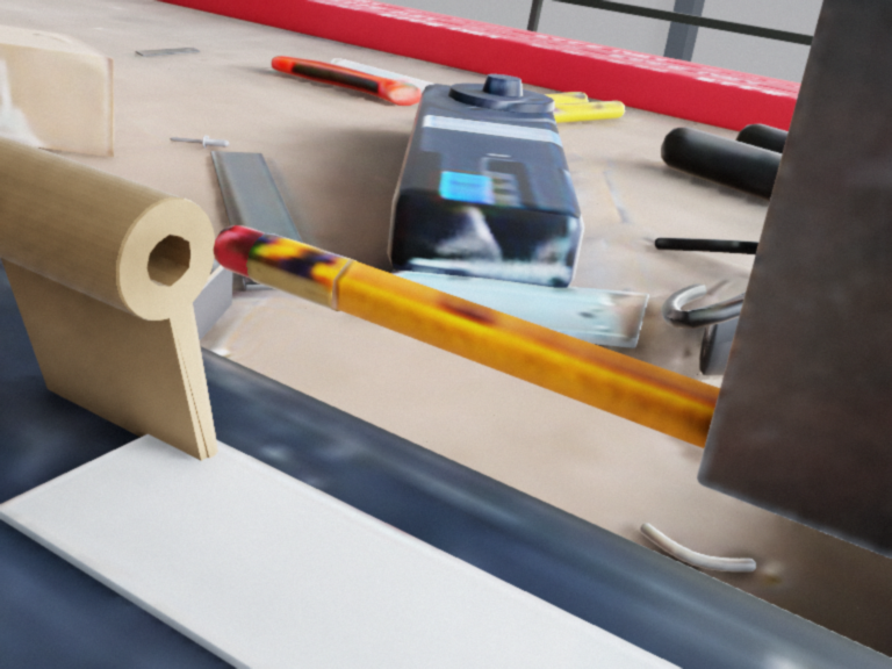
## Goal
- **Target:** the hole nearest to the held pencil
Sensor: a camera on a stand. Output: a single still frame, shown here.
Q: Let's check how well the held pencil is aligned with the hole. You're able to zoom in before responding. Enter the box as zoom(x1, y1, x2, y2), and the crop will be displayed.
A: zoom(80, 70, 380, 370)
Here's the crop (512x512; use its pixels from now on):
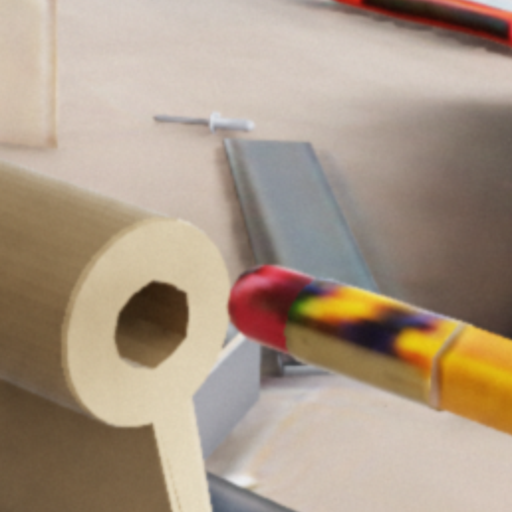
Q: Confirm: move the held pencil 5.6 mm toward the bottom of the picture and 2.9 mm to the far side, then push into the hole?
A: Yes. It's already straight, so go ahead.
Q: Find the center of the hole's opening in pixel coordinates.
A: (153, 325)
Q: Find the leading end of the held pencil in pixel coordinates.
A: (249, 297)
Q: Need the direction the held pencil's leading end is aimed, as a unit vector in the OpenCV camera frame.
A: [-0.86, -0.31, 0.41]
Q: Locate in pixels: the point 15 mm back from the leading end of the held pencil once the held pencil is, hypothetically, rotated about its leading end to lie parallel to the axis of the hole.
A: (378, 343)
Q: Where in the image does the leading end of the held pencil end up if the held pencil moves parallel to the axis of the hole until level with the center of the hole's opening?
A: (153, 262)
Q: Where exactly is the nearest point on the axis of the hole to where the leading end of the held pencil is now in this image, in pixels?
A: (247, 361)
